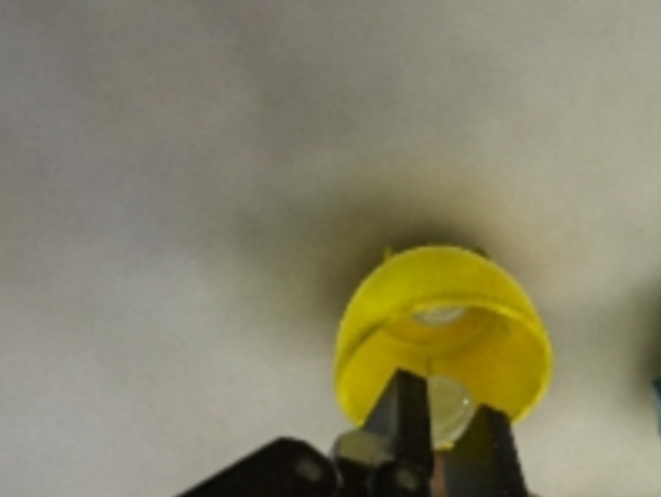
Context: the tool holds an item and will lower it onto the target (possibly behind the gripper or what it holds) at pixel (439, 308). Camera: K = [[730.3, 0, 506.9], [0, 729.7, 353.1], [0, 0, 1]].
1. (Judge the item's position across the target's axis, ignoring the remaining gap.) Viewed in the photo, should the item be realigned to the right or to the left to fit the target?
Right

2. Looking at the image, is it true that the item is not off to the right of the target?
Yes

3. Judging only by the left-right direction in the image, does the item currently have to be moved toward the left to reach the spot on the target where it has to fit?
No

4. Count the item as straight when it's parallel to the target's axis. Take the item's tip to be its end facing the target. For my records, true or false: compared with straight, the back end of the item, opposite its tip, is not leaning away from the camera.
True

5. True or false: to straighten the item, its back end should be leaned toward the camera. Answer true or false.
false

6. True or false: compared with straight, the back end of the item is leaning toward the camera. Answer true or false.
true
